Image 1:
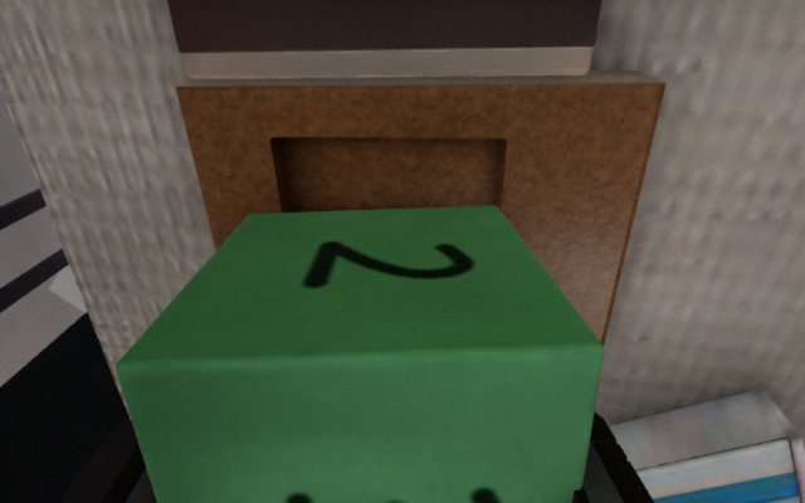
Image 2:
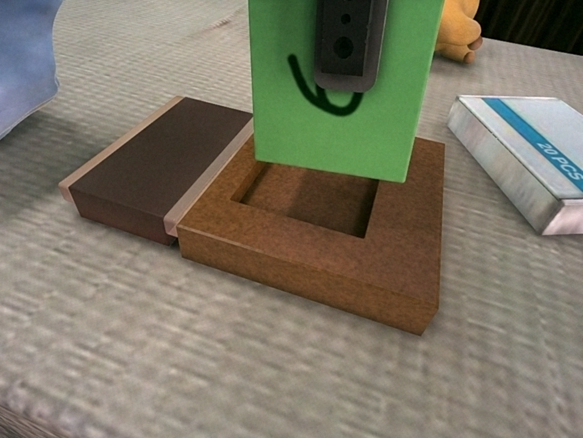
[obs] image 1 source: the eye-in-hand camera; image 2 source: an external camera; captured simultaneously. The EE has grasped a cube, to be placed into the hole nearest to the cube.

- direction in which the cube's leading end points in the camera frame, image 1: [-0.03, -0.38, 0.92]
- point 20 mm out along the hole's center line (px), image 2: [319, 147]

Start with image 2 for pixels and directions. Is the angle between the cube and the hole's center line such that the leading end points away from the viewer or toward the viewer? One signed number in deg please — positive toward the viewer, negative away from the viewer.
8

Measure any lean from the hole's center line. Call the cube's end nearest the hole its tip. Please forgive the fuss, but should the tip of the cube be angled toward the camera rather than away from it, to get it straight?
No
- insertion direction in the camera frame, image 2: [-0.08, 0.72, 0.69]
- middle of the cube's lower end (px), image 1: [379, 316]
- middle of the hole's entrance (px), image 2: [314, 178]
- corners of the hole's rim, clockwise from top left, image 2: [277, 134], [384, 161], [364, 239], [229, 199]
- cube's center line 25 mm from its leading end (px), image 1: [377, 369]
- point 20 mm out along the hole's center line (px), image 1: [381, 275]

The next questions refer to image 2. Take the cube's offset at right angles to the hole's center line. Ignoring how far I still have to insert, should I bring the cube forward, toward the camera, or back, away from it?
I should bring it back.
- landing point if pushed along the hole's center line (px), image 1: [389, 270]
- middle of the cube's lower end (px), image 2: [340, 143]

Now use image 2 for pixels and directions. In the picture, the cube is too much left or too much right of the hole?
Too much right

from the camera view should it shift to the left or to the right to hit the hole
to the left
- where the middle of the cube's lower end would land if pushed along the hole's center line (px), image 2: [332, 184]
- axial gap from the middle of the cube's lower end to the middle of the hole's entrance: 26 mm
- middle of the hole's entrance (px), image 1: [389, 242]
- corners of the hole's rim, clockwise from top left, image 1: [269, 137], [507, 138], [490, 331], [299, 323]

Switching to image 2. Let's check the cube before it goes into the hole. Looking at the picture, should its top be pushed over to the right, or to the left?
Right

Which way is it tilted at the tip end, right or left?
right
